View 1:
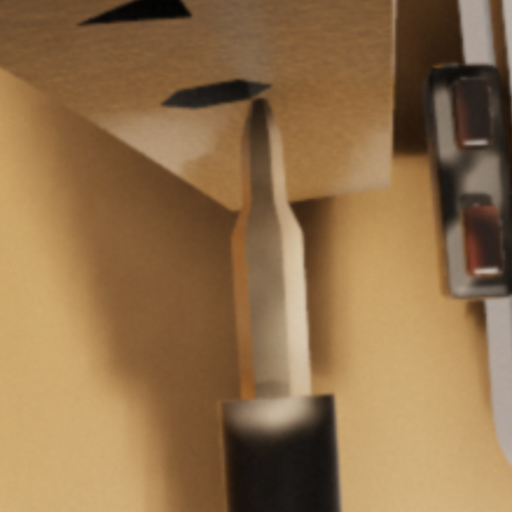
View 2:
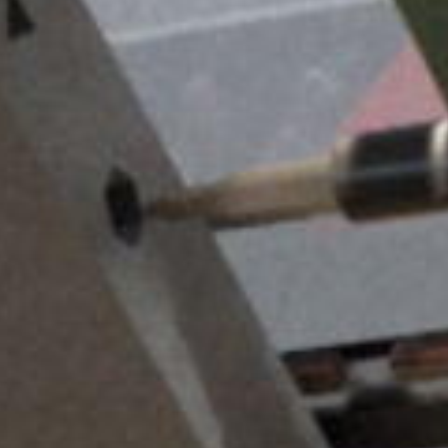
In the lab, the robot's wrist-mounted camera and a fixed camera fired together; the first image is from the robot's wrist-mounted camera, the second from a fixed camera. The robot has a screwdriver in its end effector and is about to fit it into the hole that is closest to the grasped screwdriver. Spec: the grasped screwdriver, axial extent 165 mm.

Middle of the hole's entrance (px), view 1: [215, 94]
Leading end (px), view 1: [258, 99]
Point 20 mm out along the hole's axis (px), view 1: [267, 422]
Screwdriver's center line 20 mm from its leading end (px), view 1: [277, 421]
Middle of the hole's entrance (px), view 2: [124, 207]
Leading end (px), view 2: [146, 211]
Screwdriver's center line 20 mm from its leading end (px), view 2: [369, 177]
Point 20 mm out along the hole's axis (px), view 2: [357, 164]
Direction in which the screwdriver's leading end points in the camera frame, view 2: [-0.91, 0.13, 0.39]
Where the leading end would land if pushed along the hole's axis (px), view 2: [143, 211]
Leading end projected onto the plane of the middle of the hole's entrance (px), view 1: [258, 95]
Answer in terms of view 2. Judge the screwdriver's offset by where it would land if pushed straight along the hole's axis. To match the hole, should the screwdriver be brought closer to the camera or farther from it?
Closer
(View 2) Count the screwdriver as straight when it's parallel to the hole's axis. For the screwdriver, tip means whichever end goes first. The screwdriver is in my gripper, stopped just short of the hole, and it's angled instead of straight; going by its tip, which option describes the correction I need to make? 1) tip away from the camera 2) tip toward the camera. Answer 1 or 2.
2
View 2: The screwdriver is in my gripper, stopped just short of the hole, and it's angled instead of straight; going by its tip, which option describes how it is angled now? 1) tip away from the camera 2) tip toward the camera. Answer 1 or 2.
1
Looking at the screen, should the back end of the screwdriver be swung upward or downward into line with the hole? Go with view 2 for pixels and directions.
upward
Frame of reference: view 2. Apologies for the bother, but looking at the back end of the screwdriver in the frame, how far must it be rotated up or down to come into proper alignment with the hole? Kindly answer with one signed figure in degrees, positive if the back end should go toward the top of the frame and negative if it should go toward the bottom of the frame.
+2°
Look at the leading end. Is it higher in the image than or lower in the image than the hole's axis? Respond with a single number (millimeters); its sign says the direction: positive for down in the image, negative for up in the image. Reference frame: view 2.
1
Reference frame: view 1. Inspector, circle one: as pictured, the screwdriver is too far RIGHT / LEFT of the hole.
Right
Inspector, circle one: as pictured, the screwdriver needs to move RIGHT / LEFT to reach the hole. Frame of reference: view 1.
Left
